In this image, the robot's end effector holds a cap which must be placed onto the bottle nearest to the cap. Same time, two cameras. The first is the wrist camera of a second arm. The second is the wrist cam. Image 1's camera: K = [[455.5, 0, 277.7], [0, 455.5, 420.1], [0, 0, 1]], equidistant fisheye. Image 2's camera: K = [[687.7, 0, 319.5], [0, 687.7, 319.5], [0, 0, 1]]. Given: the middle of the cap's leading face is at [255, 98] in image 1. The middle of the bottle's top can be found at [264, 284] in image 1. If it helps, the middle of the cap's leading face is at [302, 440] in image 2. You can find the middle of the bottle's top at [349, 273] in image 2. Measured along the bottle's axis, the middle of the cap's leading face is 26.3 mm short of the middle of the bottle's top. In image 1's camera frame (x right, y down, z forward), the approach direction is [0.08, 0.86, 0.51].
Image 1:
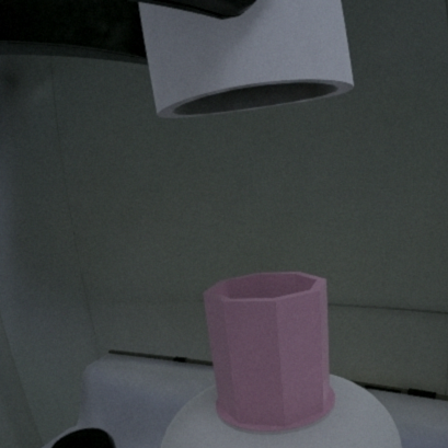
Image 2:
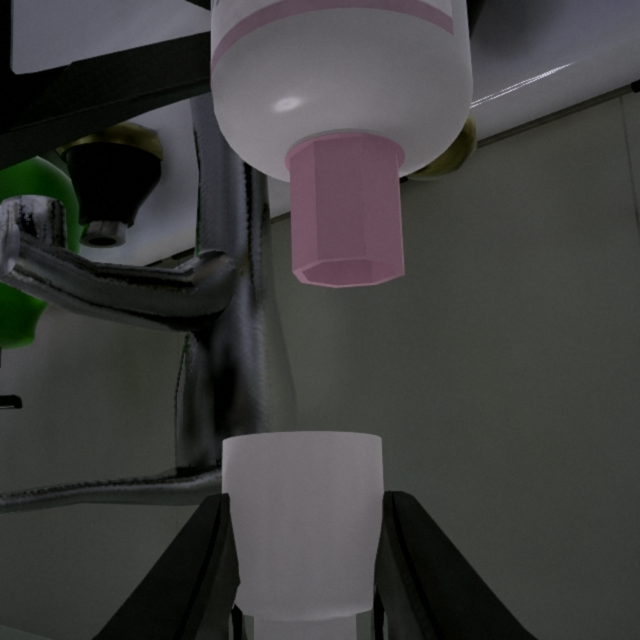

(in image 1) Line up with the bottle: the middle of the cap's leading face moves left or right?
Left
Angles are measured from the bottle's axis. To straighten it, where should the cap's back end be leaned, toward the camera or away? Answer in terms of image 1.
It should be leaned away from the camera.
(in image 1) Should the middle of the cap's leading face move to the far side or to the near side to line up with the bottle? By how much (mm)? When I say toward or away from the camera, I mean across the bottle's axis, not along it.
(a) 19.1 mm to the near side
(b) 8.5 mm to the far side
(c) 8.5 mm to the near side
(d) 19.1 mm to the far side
b
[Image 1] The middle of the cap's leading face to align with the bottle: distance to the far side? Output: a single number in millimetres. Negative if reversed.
8.5
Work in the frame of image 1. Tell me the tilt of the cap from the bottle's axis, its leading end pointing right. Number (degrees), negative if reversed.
3.6
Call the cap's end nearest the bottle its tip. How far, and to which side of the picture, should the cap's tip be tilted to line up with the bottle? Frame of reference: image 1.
3.6° to the left
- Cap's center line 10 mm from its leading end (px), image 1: [243, 25]
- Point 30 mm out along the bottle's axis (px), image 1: [246, 84]
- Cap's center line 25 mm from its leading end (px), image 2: [305, 621]
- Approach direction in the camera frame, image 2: [-0.04, -0.98, 0.21]
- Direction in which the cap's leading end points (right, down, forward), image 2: [-0.02, -0.96, 0.28]
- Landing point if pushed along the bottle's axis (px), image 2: [297, 271]
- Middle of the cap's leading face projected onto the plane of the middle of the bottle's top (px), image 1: [272, 299]
